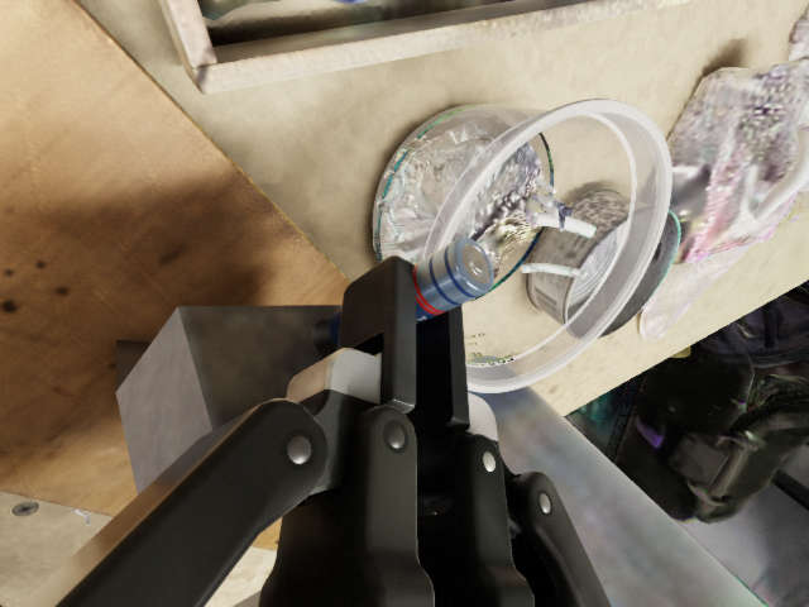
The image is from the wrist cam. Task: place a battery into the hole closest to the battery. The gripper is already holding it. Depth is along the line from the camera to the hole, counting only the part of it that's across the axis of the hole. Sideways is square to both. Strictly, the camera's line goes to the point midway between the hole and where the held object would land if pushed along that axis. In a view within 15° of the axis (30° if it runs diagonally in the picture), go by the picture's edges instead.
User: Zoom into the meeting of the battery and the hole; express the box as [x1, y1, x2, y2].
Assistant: [300, 200, 490, 390]
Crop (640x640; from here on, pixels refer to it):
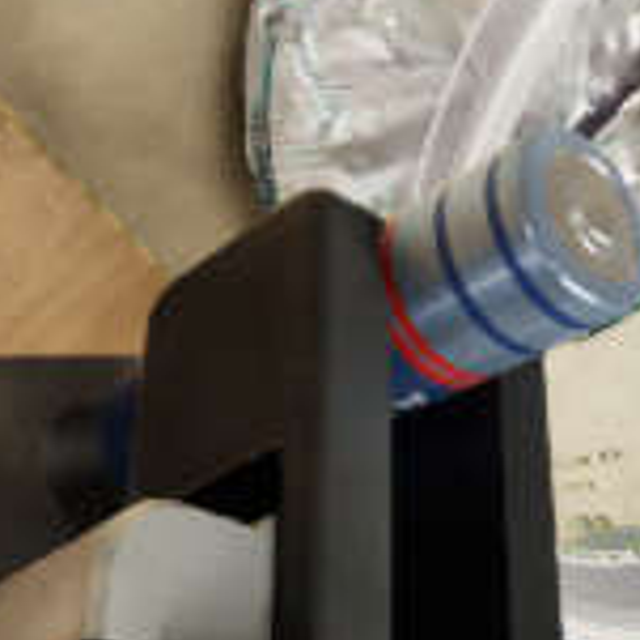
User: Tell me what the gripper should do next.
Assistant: Tilt the battery's tail end 8° toward the top of the picture and 9° away from the viewer, pivoting on its leading end. Move the battery 4.2 mm toward the viewer. Then push it straight in.
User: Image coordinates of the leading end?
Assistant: [160, 445]
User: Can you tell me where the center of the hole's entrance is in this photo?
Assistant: [117, 477]
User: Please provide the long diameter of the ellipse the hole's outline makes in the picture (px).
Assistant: 173 px
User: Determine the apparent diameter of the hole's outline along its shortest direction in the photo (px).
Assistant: 118 px
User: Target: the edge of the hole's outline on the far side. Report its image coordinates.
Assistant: [160, 441]
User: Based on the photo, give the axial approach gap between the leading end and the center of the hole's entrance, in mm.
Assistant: 2.5 mm
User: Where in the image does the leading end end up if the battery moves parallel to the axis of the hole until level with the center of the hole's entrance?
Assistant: [143, 458]
